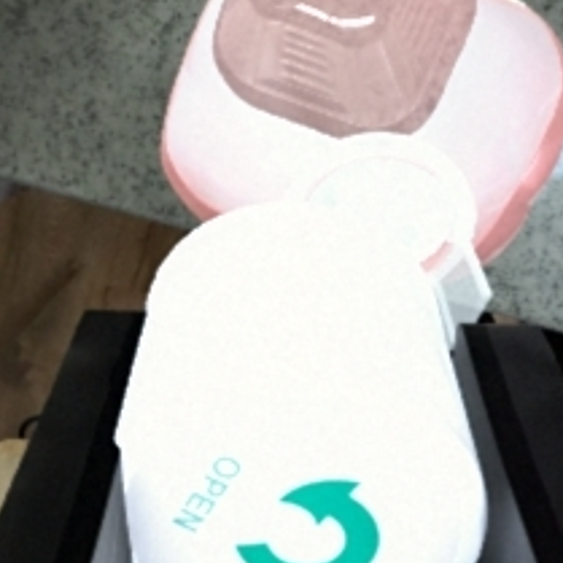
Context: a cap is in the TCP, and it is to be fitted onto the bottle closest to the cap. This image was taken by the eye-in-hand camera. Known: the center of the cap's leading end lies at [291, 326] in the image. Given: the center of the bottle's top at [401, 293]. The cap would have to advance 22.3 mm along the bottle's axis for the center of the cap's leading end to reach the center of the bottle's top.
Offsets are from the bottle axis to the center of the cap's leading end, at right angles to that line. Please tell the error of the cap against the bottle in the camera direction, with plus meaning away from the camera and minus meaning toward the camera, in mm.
-13 mm

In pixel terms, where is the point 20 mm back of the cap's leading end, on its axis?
[287, 493]

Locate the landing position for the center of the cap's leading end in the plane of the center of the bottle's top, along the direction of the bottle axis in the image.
[293, 219]

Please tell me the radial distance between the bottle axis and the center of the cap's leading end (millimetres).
19 mm
